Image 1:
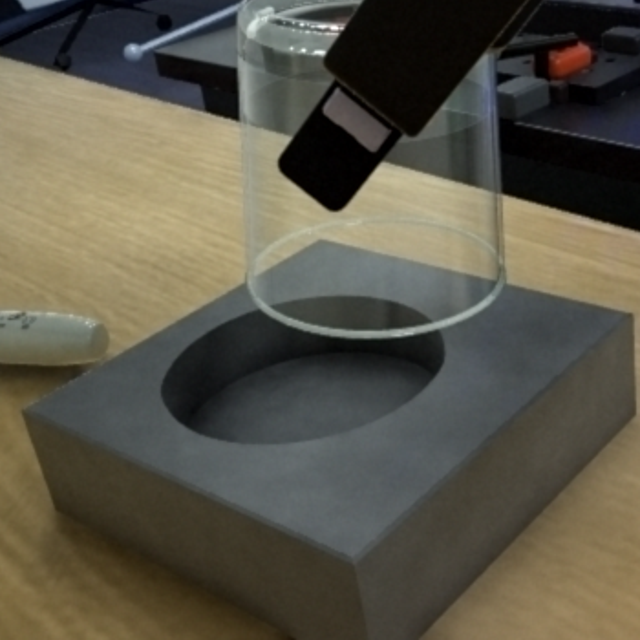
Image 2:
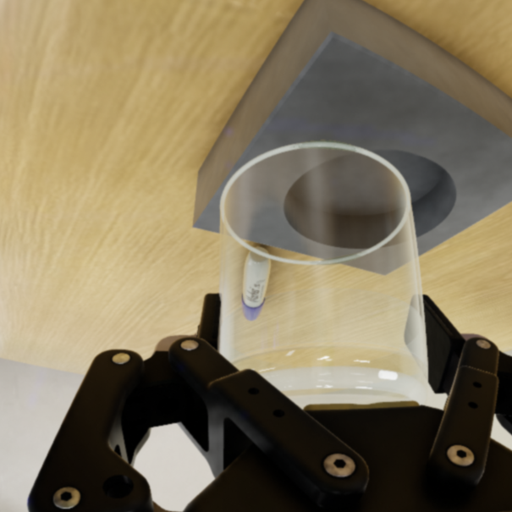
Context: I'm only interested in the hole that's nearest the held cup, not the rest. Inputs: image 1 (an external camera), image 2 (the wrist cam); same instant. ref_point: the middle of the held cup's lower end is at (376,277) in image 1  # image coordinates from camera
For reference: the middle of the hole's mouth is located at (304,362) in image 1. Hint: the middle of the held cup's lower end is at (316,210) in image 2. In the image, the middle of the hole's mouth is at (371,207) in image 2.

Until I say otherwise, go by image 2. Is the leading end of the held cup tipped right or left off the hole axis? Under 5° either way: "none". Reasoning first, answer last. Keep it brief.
Leading end at (316,210)
50 mm back along its center line: (322,316)
If it were straight, that would be at (321,321)
The difference has a component of 1.8 px right
At about 2.64 px/mm, that's 1.8 / 2.64 = 0.7 mm
Its tail end leans asin(0.7 / 50) = 1° that way, so its leading end points left
Answer: none
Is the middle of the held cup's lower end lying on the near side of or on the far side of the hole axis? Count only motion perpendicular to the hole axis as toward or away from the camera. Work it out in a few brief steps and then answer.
Image 2: leading end at (316,210), hole at (371,207)
Image 1: leading end at (376,277), hole at (304,362)
Let g be the gap along the axis, d the offset away from image 2's camera, and s the offset to the right in image 2
s ≈ -25.5 mm
In image 2 it looks -1.9 mm out along the axis: 0.84 g + 0.54 d + 0.04 s = -1.9
In image 1 it looks 27.7 mm across the axis (right is positive): -0.98 d - 0.18 s = 27.7
Solving: g = 14.1 mm, d = -23.6 mm
Answer: near side
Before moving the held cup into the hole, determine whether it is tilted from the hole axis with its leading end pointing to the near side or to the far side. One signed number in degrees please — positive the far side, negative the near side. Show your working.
If it were straight, the held cup would be seen about 57° from end-on
It's seen about 51° from end-on
Its tail end leans 57 - 51 = 6° to the near side, so its leading end points to the far side
Answer: 6
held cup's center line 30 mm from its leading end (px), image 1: (373,189)
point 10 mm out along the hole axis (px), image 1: (298,334)
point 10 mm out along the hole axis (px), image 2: (374,225)
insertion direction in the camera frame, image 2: [0.05, -0.92, 0.38]
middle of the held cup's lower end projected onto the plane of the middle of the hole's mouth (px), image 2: (315,184)
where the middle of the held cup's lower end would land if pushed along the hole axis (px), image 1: (382,314)
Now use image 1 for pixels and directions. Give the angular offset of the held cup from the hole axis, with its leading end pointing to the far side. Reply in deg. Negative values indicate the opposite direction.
2
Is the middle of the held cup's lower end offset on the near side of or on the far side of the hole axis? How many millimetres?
far side, 22.0 mm
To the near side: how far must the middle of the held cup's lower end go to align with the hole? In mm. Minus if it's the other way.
22.0
